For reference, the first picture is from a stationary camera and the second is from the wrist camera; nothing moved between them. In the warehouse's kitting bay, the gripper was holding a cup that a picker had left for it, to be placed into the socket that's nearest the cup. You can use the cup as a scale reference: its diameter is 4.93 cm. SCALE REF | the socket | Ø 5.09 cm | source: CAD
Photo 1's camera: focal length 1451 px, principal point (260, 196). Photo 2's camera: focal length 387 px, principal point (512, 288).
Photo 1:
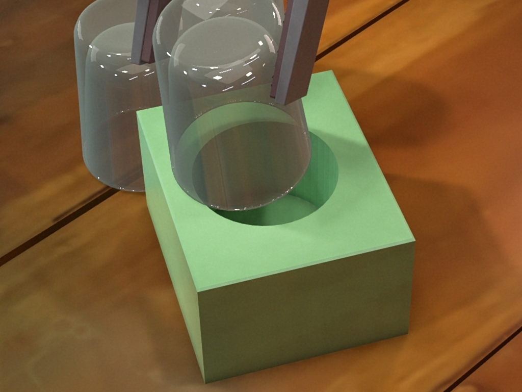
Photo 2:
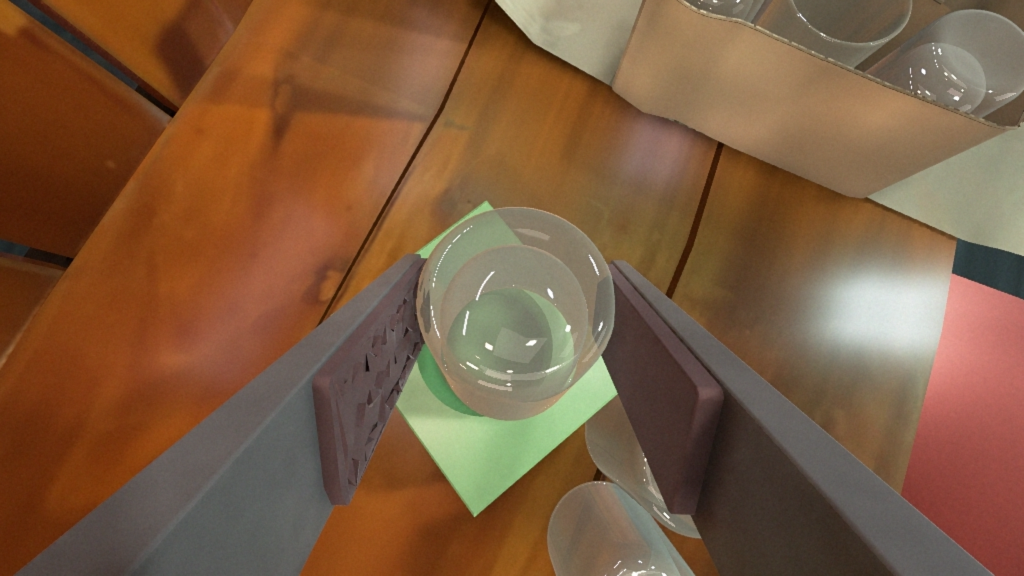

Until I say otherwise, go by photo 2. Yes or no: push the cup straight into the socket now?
No. Tilt the cup's tail end 9 degrees toward the bottom of the picture, pivoting on its leading end. Move the cup 10 mm to the left and 1 mm toward the top of the picture. Then push it straight in.
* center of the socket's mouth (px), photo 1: (265, 171)
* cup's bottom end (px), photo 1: (241, 154)
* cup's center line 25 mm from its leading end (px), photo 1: (232, 108)
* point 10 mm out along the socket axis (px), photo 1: (264, 151)
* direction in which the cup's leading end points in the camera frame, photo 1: [0.10, 0.59, 0.80]
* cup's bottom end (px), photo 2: (509, 348)
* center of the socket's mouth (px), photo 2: (484, 345)
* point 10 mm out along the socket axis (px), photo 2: (482, 343)
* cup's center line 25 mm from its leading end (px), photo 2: (511, 333)
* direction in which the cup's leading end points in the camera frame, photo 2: [-0.03, 0.33, 0.94]
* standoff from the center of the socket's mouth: 4 mm
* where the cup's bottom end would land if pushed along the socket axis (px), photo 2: (509, 349)
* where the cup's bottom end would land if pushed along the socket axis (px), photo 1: (241, 161)
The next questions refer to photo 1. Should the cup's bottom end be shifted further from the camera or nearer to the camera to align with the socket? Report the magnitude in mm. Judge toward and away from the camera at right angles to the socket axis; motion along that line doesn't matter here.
5 mm nearer
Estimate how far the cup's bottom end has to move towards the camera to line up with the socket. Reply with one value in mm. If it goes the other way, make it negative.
5
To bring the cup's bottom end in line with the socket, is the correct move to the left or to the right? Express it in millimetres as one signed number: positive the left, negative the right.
-8
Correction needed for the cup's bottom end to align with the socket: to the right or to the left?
right
